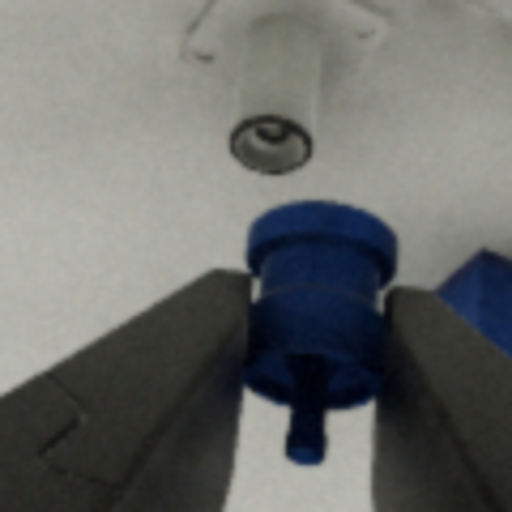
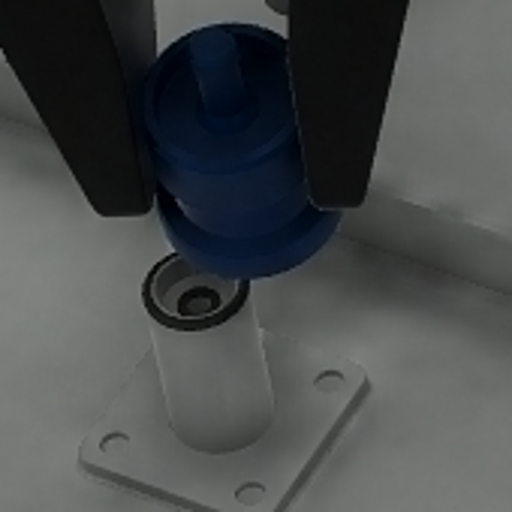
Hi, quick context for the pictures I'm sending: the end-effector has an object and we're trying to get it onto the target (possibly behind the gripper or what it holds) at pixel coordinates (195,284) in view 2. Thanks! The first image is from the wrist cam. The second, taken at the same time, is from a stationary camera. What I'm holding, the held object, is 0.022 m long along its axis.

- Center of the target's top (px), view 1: [270, 148]
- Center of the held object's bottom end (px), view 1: [323, 236]
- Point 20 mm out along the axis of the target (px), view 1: [251, 311]
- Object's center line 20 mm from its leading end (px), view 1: [305, 435]
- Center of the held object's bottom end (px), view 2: [253, 201]
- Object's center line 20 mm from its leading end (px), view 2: [213, 62]
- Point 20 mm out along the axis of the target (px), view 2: [158, 112]
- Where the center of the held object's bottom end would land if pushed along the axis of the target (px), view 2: [271, 287]
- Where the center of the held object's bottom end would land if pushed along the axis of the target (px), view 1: [329, 158]
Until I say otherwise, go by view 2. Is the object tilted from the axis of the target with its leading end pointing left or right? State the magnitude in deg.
Right, 2°
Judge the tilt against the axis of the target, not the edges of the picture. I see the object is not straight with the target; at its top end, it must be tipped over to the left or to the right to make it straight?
It must be tipped to the right.
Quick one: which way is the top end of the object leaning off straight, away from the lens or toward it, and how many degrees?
Toward the lens, 10°
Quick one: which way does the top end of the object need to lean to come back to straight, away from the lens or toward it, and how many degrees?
Away from the lens, 10°
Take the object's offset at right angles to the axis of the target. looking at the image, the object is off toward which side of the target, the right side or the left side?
the right side
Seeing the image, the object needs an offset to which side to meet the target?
The left
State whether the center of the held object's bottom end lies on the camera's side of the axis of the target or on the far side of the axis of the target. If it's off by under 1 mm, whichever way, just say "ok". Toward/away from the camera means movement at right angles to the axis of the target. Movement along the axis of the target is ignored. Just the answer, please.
Camera's side
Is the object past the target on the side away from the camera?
No
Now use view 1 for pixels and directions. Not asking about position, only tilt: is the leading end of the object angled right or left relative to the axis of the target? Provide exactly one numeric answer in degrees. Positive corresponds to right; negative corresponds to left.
0
